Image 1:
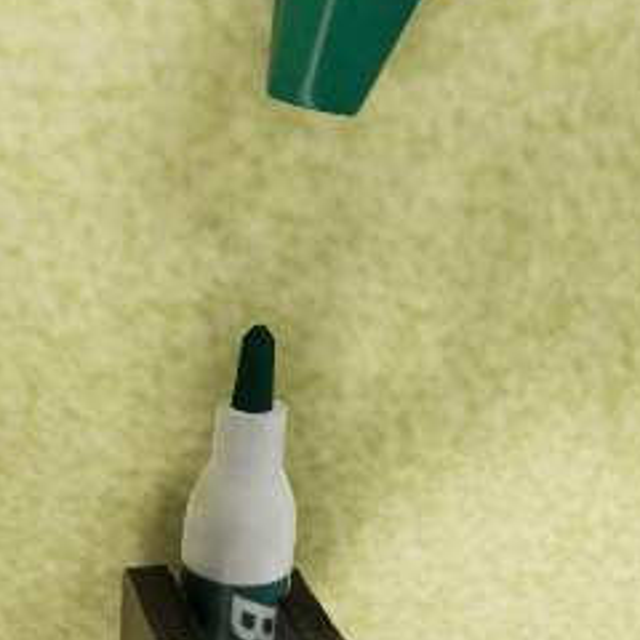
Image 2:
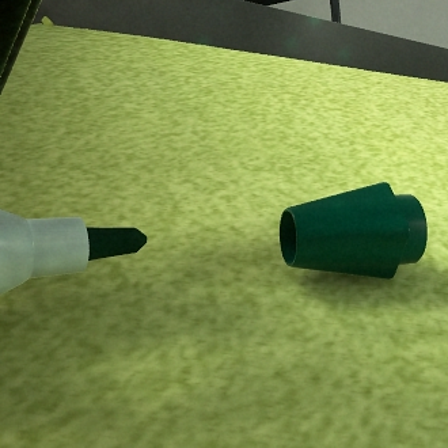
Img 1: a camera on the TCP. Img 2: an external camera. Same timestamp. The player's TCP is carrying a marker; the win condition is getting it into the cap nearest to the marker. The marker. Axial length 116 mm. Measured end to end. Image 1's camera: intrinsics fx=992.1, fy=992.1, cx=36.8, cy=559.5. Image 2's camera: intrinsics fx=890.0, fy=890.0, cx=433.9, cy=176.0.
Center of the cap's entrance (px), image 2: x=288, y=237
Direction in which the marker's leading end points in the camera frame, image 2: [0.78, -0.04, 0.62]
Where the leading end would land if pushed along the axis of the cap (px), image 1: x=327, y=110
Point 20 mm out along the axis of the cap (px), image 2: x=189, y=244
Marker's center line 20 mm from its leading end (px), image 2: x=33, y=248
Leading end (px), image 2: x=145, y=239
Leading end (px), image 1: x=260, y=325
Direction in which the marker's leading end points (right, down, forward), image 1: [0.00, -0.88, -0.47]
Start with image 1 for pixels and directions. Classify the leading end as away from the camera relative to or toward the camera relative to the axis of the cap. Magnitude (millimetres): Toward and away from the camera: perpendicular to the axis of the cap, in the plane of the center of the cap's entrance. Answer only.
Toward, 2 mm
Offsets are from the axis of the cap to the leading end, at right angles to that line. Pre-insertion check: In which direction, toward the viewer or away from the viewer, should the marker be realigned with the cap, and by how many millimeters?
Away from the viewer, 2 mm
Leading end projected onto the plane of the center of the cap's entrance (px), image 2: x=291, y=229
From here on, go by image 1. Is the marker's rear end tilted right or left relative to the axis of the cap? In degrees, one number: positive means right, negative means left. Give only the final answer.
+11
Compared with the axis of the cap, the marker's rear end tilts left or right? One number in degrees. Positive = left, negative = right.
-11
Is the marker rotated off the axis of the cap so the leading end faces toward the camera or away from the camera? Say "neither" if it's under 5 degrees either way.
neither
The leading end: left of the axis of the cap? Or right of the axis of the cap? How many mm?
Right, 2 mm
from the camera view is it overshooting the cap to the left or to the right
to the right
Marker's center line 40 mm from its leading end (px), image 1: x=234, y=572
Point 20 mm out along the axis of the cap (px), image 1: x=264, y=258
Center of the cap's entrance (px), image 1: x=310, y=105
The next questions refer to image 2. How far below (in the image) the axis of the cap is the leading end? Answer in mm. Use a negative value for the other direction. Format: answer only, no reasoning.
-2
